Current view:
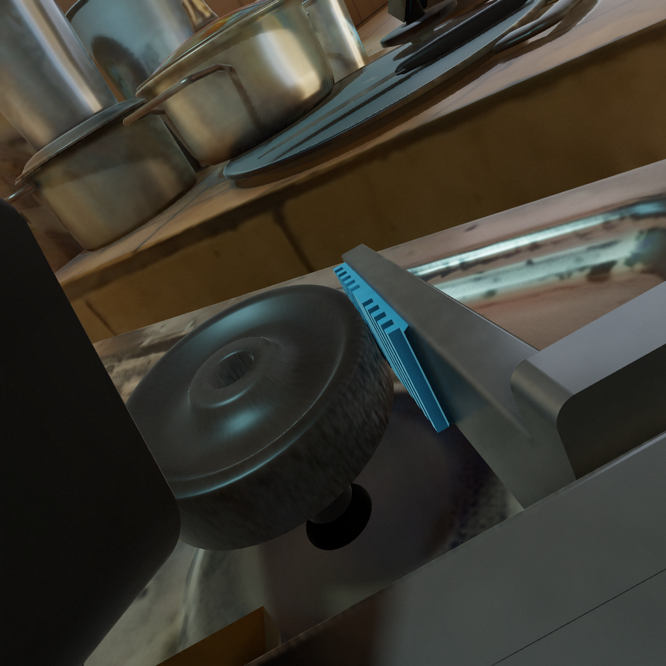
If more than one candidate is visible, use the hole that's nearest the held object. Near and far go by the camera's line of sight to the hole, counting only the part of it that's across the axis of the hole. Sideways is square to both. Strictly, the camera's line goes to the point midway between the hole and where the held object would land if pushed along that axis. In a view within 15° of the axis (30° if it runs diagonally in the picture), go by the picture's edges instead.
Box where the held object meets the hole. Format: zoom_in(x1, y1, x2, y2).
zoom_in(160, 376, 450, 666)
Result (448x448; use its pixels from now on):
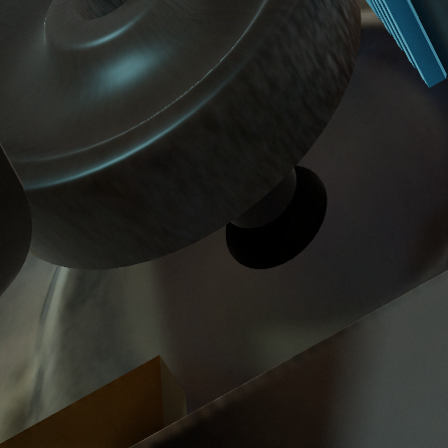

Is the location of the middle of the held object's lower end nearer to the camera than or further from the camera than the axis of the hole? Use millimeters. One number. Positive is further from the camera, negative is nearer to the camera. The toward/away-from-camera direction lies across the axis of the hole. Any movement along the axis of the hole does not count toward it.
0

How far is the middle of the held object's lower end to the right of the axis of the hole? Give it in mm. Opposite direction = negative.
0

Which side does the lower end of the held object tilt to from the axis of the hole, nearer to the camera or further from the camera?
Further

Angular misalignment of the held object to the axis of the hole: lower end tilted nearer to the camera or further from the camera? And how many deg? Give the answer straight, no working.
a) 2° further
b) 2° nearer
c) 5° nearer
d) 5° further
d

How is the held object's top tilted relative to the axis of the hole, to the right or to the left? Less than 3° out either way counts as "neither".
neither

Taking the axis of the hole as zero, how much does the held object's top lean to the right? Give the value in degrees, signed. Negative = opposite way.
1
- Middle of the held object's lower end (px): (261, 193)
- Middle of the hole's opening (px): (275, 214)
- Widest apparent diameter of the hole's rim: 118 px
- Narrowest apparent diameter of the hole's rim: 84 px
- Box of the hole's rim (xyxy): [225, 165, 327, 268]
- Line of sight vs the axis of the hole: 45°
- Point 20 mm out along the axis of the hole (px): (222, 149)
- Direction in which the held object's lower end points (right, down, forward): [0.41, 0.73, 0.55]
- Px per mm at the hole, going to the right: 5.5
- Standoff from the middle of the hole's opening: 6 mm
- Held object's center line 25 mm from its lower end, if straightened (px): (190, 105)
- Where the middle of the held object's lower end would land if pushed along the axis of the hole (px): (277, 212)
